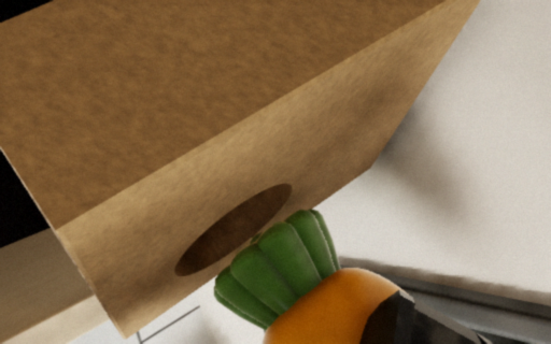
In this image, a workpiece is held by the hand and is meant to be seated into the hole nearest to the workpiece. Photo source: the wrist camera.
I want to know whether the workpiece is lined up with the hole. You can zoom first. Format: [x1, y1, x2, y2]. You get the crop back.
[110, 74, 380, 344]
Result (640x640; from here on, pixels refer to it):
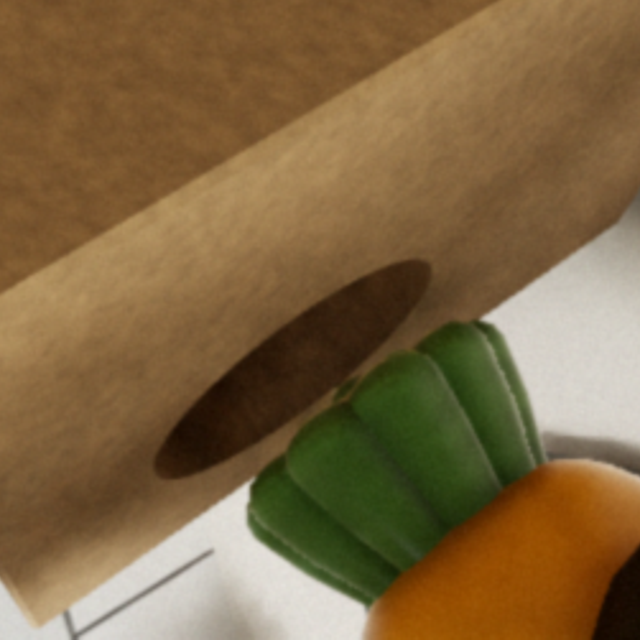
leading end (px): (342, 388)
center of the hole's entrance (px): (297, 371)
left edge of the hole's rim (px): (160, 478)
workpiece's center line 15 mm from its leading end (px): (436, 507)
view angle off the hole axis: 77 deg
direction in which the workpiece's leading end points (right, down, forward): [-0.62, -0.74, 0.26]
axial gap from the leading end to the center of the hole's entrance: 3 mm
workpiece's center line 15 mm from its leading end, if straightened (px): (435, 508)
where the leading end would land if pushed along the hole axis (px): (326, 367)

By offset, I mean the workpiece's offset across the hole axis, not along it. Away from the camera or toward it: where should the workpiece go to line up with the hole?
Toward it

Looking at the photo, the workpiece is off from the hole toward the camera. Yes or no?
No

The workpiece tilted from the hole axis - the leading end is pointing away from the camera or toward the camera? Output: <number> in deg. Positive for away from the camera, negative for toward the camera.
-1

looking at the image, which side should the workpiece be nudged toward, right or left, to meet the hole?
left

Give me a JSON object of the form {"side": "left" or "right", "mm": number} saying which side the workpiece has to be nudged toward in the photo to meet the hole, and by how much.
{"side": "left", "mm": 2}
